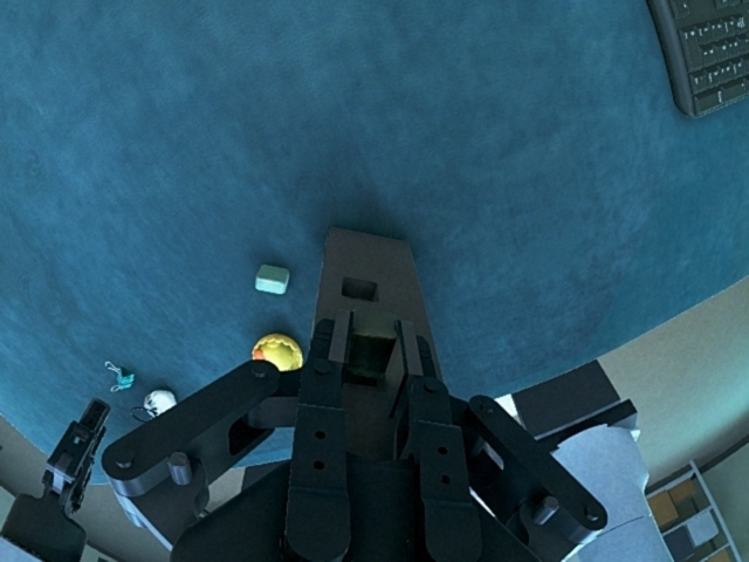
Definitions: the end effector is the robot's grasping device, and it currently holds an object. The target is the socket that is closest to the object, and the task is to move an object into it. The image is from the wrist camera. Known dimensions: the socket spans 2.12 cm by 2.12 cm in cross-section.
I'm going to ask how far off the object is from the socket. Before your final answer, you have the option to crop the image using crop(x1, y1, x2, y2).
crop(310, 290, 430, 410)
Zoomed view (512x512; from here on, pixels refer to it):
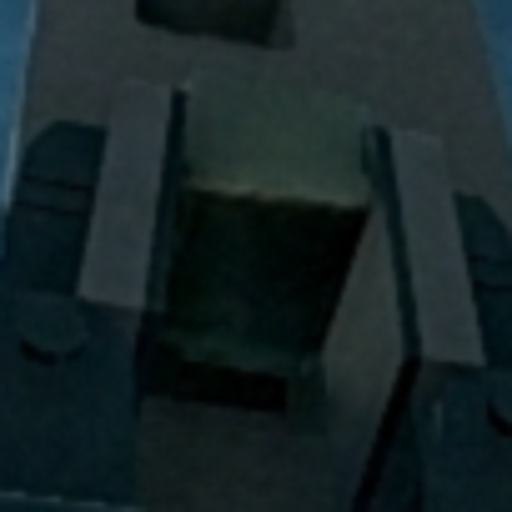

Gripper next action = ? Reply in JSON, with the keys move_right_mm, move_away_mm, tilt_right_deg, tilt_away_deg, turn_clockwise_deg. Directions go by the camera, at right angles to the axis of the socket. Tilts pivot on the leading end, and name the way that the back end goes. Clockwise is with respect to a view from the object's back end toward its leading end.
{"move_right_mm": -0.2, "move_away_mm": -0.5, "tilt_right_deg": 1, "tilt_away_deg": 0, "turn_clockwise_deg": -3}

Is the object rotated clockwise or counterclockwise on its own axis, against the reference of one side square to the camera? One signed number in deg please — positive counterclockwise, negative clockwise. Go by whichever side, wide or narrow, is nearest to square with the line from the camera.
+9

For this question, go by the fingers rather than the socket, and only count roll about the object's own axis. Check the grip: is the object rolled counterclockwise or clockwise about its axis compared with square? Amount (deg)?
Counterclockwise, 1 degree
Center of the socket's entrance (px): (220, 329)
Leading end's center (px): (229, 307)
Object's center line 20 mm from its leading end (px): (272, 158)
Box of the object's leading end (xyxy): [135, 234, 316, 385]
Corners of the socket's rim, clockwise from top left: (121, 244), (314, 273), (326, 419), (114, 390)
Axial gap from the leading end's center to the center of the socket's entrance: 2.8 mm
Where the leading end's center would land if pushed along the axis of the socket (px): (223, 326)
